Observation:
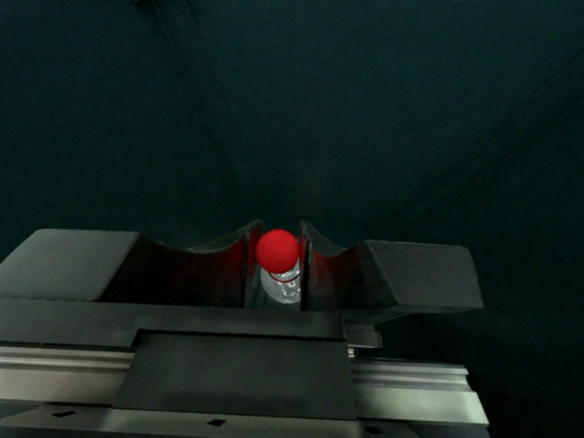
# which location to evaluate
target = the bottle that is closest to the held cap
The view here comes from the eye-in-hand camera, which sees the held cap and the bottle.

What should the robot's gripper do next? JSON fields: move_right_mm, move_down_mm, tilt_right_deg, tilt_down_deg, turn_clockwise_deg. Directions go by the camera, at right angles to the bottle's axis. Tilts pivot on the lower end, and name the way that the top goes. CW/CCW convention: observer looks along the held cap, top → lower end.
{"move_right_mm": 3.5, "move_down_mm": 4.9, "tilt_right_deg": -1, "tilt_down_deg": -7, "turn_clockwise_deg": 0}
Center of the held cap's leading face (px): [278, 252]
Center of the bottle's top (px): [283, 260]
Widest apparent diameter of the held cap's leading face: 42 px
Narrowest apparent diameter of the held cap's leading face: 40 px
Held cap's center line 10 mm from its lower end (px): [277, 251]
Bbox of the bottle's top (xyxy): [267, 244, 299, 276]
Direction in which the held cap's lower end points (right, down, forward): [0.01, 0.31, 0.95]
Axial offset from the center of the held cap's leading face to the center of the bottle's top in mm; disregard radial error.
Can't tell exactly from nearly end-on: about 0 to 10 mm. A look from the side would settle it.
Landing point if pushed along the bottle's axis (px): [279, 253]
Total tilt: 7°
